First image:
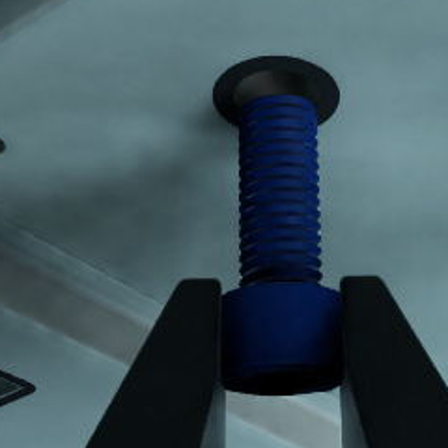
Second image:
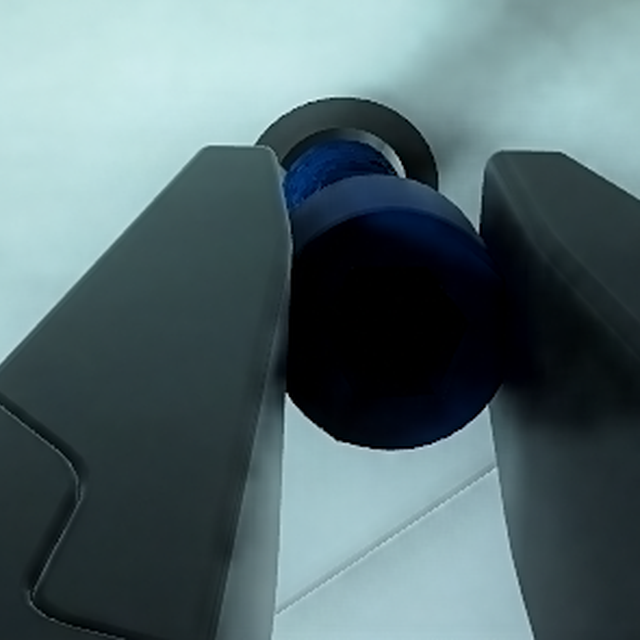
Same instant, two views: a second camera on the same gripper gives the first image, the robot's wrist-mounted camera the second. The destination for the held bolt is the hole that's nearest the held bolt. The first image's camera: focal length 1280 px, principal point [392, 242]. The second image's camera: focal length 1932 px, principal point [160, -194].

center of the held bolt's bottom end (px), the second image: [340, 198]
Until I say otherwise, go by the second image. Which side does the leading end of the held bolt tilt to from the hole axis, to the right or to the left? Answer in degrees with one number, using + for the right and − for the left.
-2
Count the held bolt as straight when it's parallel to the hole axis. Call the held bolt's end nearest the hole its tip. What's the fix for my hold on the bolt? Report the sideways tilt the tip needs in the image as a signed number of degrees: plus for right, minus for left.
2°
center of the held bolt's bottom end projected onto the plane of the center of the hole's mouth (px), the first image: [277, 98]
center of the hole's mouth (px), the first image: [276, 97]
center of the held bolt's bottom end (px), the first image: [277, 112]
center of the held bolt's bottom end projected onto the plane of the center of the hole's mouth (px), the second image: [338, 186]
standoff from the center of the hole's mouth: 1.7 mm
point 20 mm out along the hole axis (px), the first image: [277, 262]
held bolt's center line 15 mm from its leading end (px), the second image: [365, 260]
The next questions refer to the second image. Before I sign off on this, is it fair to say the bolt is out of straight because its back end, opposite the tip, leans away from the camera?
No
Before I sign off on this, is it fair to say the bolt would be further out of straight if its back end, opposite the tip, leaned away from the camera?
No
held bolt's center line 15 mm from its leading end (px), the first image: [280, 249]
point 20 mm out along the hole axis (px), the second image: [374, 345]
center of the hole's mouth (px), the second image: [340, 189]
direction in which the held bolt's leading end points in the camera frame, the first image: [-0.05, -0.94, 0.34]
